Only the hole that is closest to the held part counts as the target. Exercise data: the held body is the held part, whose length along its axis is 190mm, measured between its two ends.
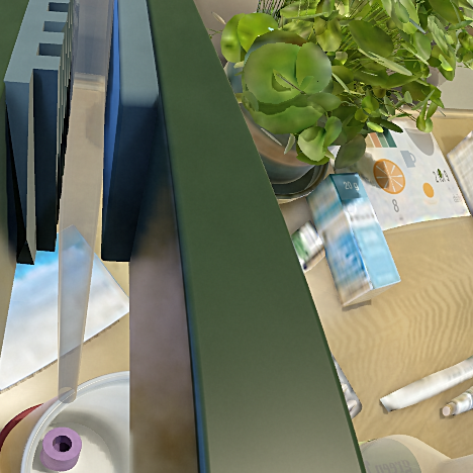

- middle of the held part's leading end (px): (66, 395)
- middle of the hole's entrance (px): (62, 443)
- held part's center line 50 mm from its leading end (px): (69, 355)
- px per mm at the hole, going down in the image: 1.7

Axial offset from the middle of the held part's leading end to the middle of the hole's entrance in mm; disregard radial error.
Hard to tell from nearly end-on: probably 72 to 101 mm. A look from the side would settle it.

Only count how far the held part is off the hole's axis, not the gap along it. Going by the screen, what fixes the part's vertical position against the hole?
Bring it lower

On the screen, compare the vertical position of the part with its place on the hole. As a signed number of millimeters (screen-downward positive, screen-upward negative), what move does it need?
+3.7 mm

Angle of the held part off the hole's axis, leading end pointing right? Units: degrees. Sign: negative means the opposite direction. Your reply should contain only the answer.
1

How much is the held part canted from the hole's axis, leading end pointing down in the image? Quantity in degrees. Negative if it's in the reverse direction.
-3

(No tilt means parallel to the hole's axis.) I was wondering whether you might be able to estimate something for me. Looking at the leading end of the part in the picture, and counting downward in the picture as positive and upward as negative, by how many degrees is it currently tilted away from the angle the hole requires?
-3°
